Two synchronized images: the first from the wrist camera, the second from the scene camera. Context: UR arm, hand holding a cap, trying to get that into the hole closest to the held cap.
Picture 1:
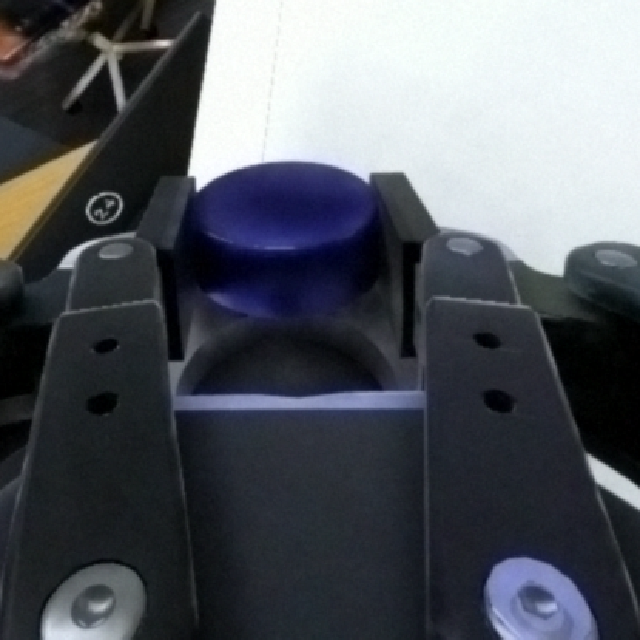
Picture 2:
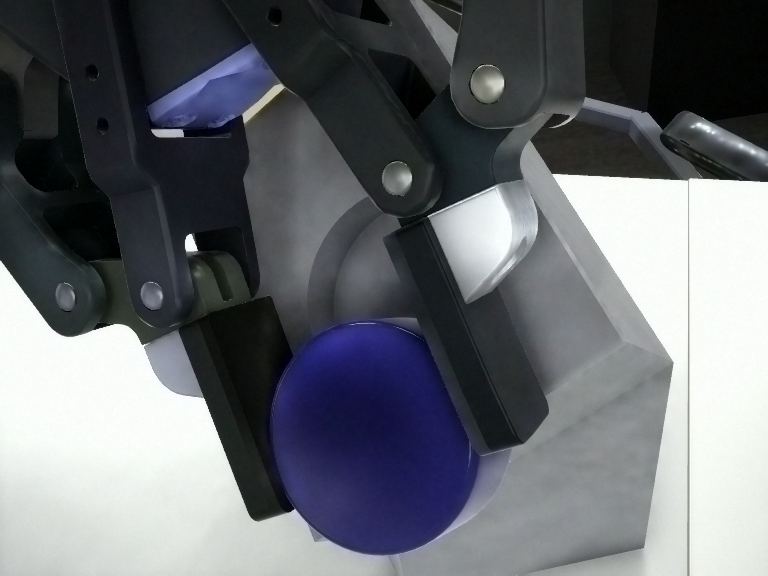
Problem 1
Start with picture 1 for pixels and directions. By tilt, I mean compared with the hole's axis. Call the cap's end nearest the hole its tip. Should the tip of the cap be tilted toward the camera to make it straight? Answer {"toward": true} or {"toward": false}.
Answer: {"toward": false}
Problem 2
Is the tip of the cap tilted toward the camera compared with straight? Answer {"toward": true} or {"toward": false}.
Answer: {"toward": true}
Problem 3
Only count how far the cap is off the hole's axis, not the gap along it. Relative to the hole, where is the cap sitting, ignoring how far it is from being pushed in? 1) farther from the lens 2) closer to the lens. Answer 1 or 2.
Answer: 1
